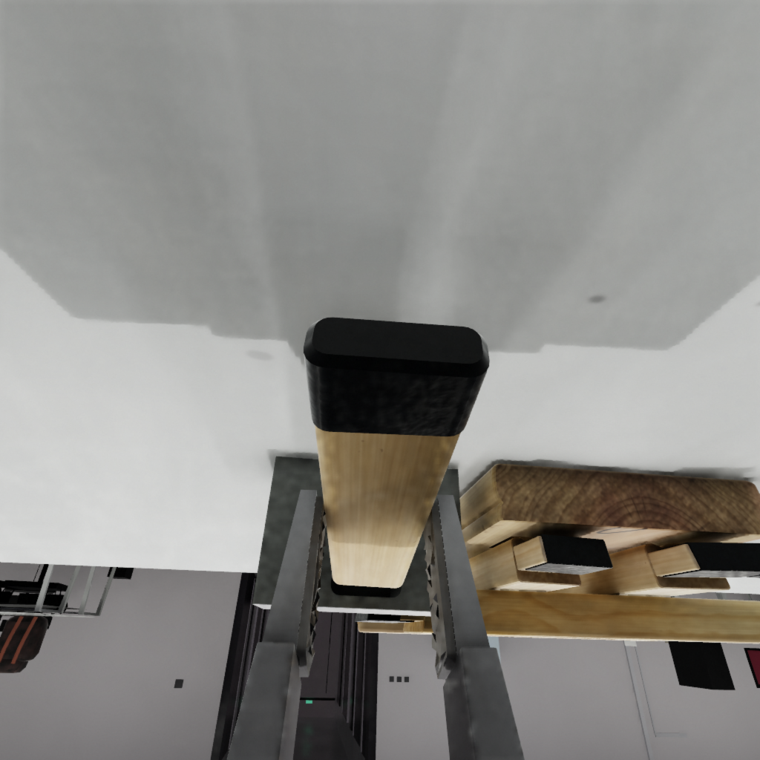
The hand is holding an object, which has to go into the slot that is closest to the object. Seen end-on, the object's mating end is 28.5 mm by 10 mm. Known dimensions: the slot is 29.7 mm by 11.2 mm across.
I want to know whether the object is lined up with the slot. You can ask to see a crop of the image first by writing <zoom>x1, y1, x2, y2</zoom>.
<zoom>270, 470, 450, 650</zoom>
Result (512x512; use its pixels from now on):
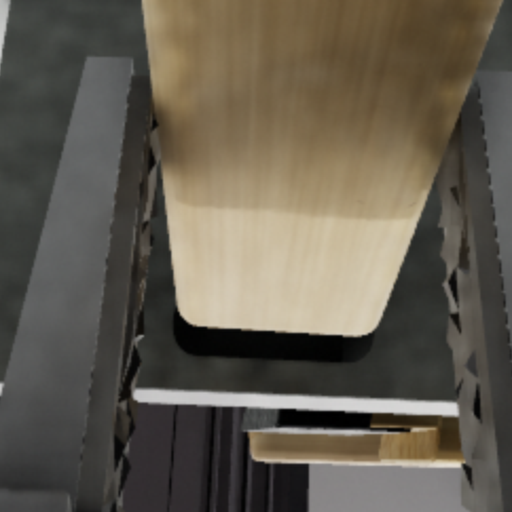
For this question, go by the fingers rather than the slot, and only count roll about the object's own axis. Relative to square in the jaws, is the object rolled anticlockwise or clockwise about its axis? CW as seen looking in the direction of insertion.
Clockwise
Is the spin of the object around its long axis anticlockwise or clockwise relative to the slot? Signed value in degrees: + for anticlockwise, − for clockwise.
-1
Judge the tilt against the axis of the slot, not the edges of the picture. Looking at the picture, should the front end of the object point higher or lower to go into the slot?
higher
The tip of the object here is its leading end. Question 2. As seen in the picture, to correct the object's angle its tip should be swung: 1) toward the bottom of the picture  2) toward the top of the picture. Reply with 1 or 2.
2
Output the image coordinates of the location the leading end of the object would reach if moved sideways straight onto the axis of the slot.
[281, 309]
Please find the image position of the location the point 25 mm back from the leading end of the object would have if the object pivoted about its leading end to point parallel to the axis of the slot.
[298, 272]
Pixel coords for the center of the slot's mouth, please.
[274, 317]
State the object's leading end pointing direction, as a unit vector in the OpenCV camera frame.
[-0.05, 0.61, 0.79]
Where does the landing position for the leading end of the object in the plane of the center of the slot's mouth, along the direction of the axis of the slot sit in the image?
[273, 305]
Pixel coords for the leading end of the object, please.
[279, 296]
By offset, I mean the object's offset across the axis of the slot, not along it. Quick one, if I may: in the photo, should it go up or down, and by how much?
Down, 2 mm
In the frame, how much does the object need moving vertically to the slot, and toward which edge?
2 mm, toward the bottom edge
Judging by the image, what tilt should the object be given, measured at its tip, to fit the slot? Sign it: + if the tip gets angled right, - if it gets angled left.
-3°
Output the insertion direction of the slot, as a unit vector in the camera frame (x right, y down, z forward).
[-0.12, 0.50, 0.86]
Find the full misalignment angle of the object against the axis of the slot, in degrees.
9
